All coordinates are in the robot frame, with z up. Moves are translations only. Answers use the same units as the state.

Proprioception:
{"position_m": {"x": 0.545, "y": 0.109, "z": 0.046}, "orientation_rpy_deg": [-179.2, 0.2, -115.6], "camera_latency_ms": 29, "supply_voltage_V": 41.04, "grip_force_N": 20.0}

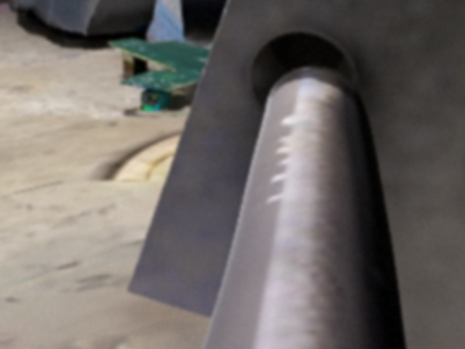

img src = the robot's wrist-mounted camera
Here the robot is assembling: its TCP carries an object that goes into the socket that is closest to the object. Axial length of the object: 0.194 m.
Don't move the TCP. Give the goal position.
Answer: {"x": 0.545, "y": 0.109, "z": 0.046}
